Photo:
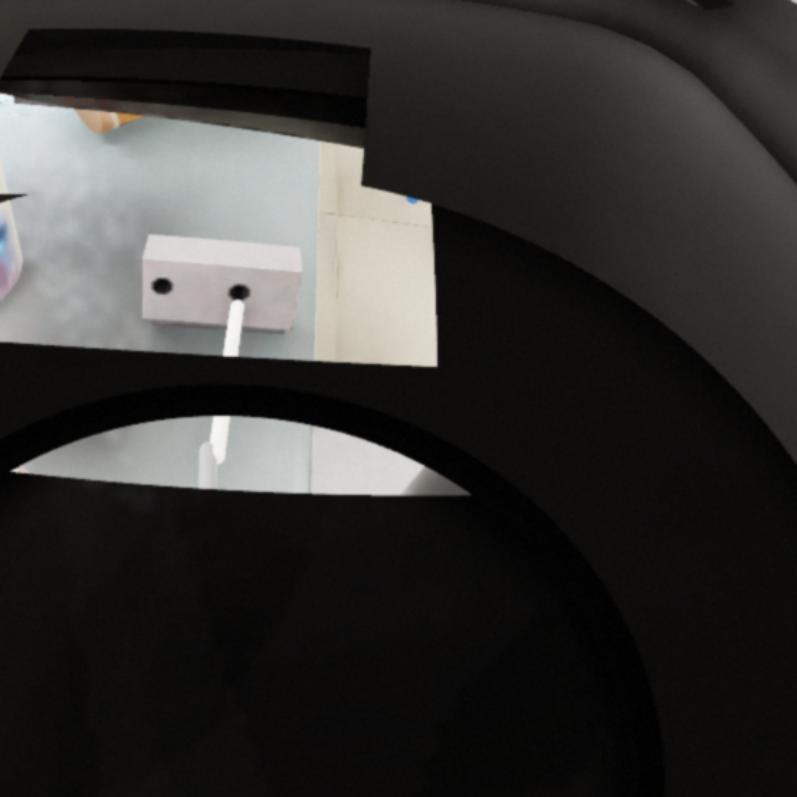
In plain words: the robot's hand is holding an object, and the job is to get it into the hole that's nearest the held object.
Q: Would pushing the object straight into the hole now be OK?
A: Yes. It's lined up and straight, so slide it straight in.
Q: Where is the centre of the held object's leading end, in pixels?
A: [237, 302]
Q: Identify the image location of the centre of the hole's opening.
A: [239, 292]
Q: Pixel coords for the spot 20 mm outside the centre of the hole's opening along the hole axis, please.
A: [238, 319]
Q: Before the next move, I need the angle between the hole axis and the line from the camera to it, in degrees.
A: 36
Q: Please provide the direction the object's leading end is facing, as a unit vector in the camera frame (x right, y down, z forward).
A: [-0.03, -0.64, 0.77]
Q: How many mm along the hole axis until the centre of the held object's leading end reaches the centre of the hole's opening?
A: 7.9 mm
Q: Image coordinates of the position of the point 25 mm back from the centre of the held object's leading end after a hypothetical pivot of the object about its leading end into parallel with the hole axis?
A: [236, 338]
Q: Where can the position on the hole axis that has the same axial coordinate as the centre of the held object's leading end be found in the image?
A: [238, 302]
